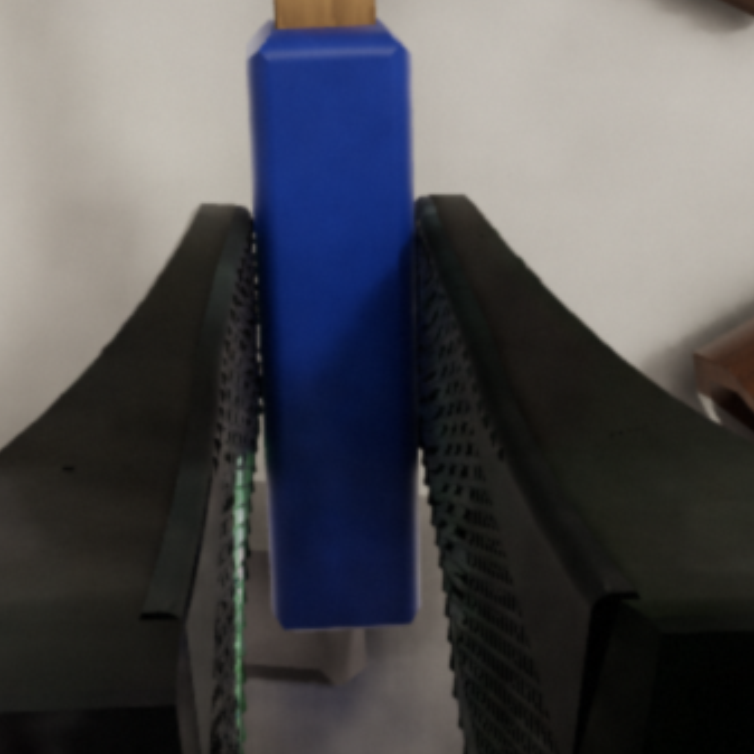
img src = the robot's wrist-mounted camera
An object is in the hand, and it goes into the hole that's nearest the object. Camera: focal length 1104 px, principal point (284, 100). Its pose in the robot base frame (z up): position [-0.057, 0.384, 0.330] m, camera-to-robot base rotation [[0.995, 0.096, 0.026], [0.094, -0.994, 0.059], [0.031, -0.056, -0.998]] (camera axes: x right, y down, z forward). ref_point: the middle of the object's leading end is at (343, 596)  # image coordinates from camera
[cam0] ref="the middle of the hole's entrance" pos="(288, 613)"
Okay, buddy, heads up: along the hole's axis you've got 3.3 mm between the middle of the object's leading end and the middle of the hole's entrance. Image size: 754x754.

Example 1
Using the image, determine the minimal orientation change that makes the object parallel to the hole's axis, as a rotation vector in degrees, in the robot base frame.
[13, 4, -7]
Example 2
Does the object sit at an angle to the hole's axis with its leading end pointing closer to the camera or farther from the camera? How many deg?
closer, 12°
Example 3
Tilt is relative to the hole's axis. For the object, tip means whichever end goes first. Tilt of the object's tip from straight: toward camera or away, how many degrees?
Toward, 12°
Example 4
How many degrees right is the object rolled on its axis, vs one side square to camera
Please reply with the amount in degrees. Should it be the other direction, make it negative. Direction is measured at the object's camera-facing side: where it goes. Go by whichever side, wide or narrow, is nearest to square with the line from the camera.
3
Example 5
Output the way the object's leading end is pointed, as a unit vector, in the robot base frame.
[0.14, -0.96, -0.26]
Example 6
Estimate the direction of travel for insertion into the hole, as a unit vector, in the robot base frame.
[0.00, -0.88, -0.47]
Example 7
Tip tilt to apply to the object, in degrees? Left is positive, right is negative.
+10°
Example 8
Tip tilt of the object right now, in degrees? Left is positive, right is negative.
-10°
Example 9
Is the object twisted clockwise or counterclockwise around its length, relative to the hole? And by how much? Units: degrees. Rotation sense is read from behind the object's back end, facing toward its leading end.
counterclockwise, 2°
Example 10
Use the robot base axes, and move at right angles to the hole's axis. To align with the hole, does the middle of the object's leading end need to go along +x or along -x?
-x
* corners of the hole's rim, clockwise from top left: (218, 546), (360, 559), (367, 687), (206, 674)
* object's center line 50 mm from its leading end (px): (329, 168)
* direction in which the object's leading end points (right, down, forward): [0.04, 0.98, 0.21]
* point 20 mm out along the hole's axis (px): (307, 479)
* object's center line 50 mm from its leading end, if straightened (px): (407, 214)
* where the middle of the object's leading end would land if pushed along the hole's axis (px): (339, 617)
